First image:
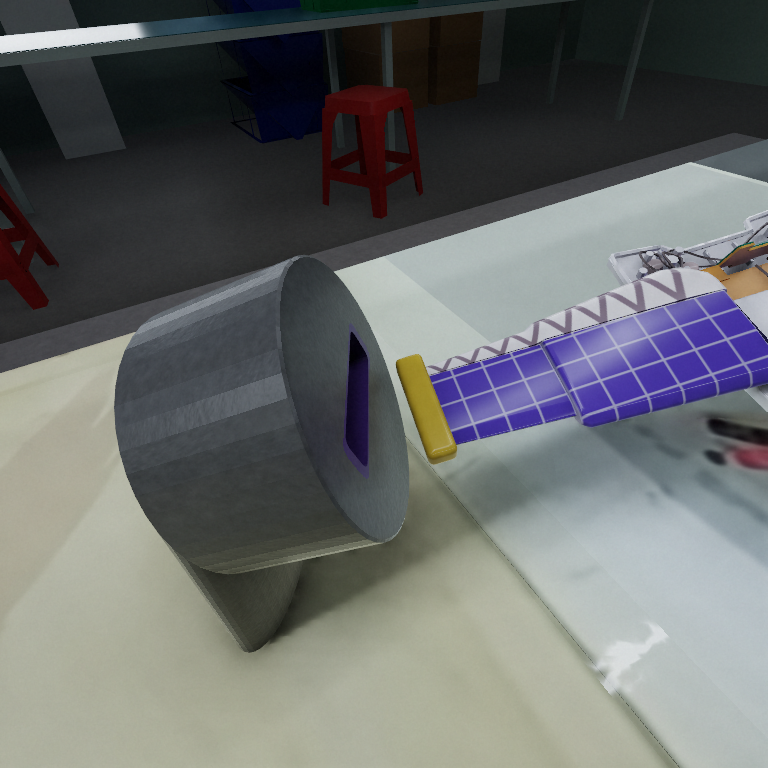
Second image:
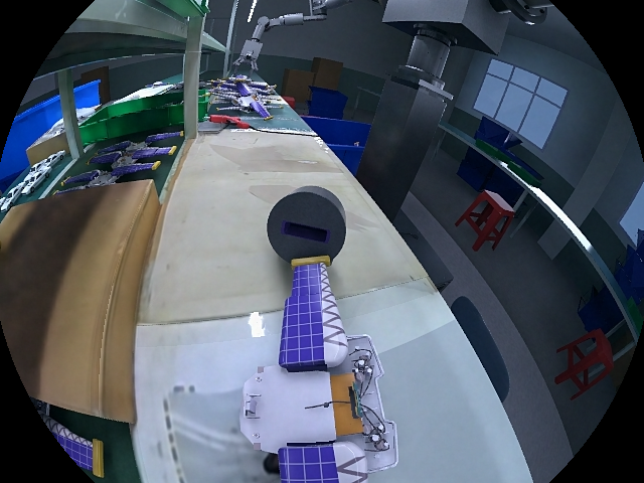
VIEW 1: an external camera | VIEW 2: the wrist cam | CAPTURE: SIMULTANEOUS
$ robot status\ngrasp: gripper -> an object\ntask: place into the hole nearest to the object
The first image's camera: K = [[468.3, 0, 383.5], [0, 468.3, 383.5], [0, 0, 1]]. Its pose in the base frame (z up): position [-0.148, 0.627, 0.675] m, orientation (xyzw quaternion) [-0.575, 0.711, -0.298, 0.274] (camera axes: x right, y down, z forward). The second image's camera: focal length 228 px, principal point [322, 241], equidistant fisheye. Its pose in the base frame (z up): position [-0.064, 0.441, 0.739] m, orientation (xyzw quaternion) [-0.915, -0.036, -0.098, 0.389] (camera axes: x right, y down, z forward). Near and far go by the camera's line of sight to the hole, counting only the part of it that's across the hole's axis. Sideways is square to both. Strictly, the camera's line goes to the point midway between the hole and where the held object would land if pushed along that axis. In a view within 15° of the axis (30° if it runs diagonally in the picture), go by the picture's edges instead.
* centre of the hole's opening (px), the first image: [358, 393]
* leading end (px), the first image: [411, 411]
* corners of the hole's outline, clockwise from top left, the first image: [350, 328], [368, 356], [367, 470], [345, 443]
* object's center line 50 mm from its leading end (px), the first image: [547, 368]
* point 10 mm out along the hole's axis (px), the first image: [389, 383]
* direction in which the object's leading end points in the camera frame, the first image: [-0.95, 0.30, -0.03]
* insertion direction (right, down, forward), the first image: [-0.92, 0.29, 0.27]
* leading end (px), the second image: [310, 259]
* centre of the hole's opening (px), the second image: [305, 232]
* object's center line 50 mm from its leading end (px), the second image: [312, 295]
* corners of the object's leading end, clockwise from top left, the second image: [291, 258], [329, 254], [329, 260], [292, 264]
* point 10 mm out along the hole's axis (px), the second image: [303, 235]
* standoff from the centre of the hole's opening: 0.0074 m
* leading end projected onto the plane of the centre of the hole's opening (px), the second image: [311, 256]
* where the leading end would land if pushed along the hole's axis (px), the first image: [391, 416]
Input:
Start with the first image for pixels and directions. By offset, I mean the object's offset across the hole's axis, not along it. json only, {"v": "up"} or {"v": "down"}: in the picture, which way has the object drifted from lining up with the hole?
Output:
{"v": "down"}
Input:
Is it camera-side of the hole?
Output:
No.
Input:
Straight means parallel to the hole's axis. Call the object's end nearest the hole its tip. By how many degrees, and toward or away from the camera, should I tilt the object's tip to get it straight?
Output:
18 degrees, away from the camera.
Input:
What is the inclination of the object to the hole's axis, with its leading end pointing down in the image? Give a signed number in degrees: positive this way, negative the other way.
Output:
1
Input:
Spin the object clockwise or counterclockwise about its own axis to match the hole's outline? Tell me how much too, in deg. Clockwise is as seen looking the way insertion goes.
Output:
clockwise, 15°
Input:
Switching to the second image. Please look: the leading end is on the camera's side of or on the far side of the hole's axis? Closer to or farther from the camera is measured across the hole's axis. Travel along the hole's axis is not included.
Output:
far side
